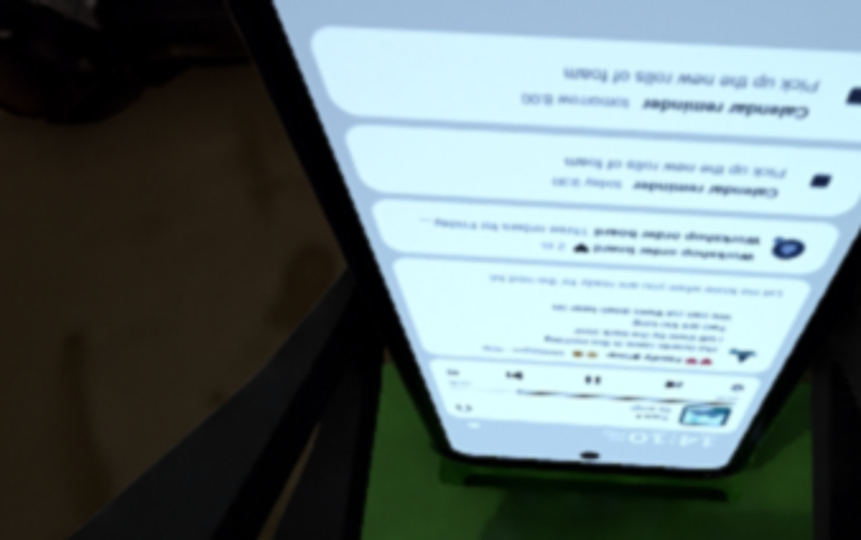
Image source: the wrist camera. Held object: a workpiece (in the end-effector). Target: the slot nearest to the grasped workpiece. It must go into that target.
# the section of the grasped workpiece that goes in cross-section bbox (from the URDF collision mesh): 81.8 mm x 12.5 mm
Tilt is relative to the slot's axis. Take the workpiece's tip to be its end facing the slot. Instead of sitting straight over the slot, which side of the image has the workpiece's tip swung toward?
Left
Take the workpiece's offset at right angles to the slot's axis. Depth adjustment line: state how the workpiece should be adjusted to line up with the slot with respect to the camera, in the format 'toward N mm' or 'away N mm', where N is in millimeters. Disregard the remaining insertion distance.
toward 3.1 mm
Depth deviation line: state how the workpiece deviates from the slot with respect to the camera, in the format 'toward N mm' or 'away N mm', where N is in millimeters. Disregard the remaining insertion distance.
away 3.1 mm
